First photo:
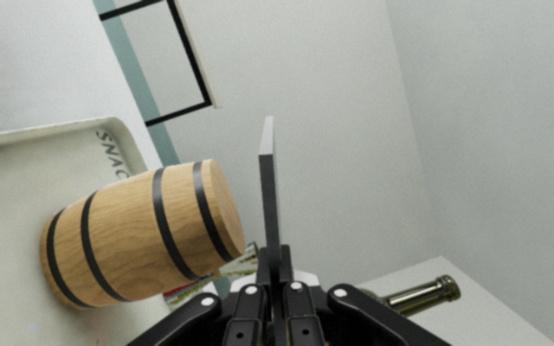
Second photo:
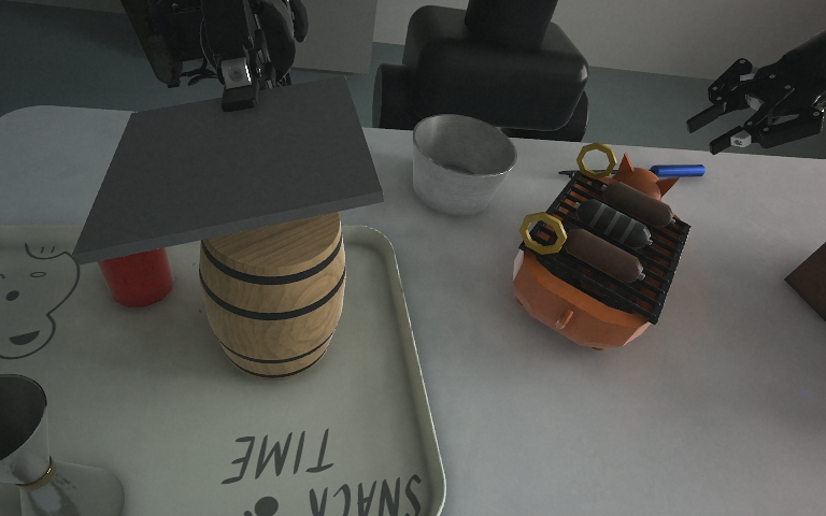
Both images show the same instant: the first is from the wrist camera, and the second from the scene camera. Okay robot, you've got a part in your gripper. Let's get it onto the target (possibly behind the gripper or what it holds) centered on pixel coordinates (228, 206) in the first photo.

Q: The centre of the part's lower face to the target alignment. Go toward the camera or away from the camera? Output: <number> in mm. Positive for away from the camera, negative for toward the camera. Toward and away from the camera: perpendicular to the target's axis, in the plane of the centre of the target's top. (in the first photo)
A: 14.7

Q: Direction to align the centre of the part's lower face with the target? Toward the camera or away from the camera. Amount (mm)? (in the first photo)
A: away, 14.7 mm

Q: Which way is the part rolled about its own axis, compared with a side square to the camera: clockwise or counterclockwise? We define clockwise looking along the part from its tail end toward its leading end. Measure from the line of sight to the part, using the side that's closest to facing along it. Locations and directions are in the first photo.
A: counterclockwise

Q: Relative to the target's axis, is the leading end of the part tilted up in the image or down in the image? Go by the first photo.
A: up

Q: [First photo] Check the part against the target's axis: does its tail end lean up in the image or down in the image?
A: down
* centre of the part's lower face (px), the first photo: x=271, y=224
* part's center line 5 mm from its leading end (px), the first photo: x=278, y=224
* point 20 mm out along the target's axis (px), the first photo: x=252, y=197
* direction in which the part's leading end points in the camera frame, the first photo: [-1.00, 0.07, 0.01]
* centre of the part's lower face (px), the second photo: x=241, y=156
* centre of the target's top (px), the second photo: x=273, y=218
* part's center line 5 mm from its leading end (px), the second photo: x=238, y=148
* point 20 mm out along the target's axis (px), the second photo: x=272, y=192
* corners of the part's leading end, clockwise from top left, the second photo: x=136, y=122, x=346, y=84, x=384, y=202, x=79, y=265
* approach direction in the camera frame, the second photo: [-0.18, 0.68, 0.71]
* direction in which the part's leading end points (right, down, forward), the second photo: [0.08, 0.72, 0.69]
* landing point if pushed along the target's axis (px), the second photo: x=244, y=193
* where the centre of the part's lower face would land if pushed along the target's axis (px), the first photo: x=235, y=237
